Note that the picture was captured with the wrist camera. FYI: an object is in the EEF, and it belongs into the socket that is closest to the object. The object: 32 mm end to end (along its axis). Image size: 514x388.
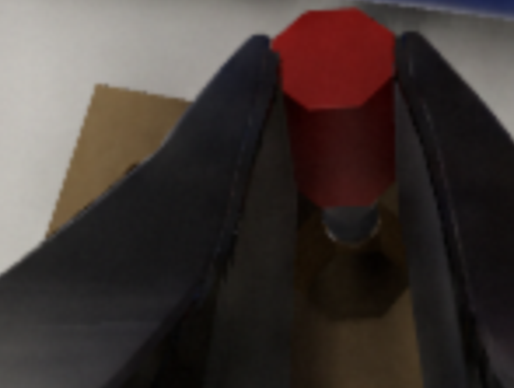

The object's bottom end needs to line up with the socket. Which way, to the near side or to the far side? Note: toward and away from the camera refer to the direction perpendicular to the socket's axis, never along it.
Near side
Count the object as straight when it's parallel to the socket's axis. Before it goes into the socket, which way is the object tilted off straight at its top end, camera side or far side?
Far side
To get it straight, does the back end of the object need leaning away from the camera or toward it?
Toward the camera
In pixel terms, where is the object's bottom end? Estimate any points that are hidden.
(354, 238)
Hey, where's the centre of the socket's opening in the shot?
(353, 257)
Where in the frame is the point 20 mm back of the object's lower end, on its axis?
(341, 128)
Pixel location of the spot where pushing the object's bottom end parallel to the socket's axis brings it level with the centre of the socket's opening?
(354, 240)
